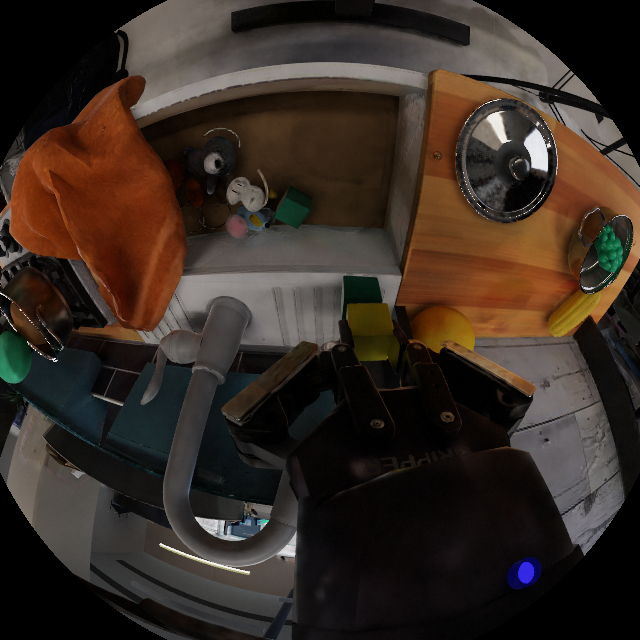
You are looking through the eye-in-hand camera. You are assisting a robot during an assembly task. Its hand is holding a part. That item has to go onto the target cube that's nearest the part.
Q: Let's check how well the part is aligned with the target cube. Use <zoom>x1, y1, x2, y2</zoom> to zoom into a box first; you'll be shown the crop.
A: <zoom>320, 260, 430, 370</zoom>
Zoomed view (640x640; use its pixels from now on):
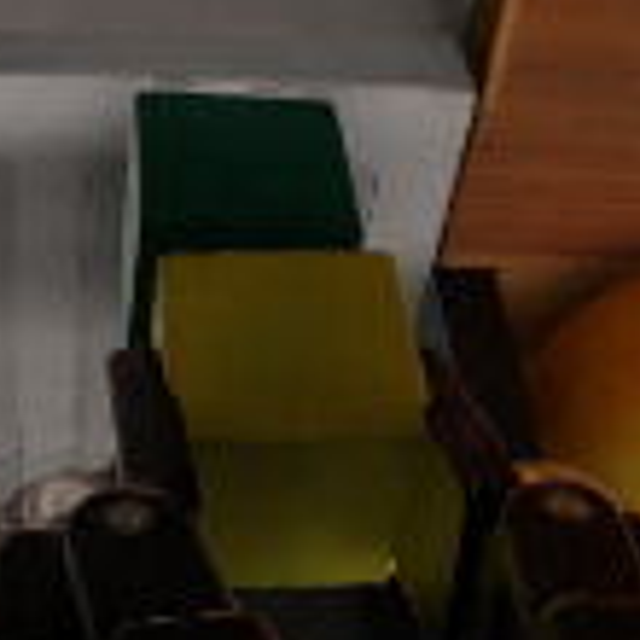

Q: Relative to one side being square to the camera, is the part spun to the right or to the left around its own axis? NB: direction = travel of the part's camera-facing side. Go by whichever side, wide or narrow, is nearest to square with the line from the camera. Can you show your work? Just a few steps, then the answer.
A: Across its leading end, its midline runs from (151, 332) to (377, 330)
Square to the camera, that would run from (152, 349) to (378, 314)
So it's rolled about 12° to the right
So: Right

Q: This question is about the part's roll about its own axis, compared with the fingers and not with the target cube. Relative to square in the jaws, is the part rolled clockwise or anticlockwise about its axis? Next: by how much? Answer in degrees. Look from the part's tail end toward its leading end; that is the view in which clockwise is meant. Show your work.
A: Across its leading end, its midline runs from (151, 332) to (377, 330)
Square in the fingers, that would run from (151, 332) to (377, 331)
So it's rolled about 1° anticlockwise
So: 1 degree anticlockwise

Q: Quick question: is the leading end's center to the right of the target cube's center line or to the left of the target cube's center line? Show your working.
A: Leading end at (265, 331), target cube at (241, 308)
Gap along the axis ≈ 10.8 mm
Pushed straight on, it lands at (258, 271)
Its miss has a component of 20.9 px to the right
Scale that way ≈ 7.47 px/mm
Offset = 20.9 / 7.47 = 2.8 mm
So: Right

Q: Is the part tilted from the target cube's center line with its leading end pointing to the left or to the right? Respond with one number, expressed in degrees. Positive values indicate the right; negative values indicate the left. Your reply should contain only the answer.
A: -2

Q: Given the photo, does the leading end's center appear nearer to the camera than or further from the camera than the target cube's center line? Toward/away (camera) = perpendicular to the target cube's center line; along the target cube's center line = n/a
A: Nearer

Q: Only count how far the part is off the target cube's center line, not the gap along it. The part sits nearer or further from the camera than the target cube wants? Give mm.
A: Nearer, 6.5 mm.

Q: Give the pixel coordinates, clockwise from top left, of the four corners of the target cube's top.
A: (143, 223), (368, 235), (327, 383), (124, 375)

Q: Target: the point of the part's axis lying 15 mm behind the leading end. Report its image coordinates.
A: (279, 423)

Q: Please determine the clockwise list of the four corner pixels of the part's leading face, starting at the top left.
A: (157, 246), (396, 245), (359, 405), (146, 409)

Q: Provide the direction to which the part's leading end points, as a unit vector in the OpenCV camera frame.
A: [0.01, -0.74, 0.67]

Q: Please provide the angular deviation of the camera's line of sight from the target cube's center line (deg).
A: 46

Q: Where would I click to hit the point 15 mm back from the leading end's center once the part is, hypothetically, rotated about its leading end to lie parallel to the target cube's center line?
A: (276, 423)
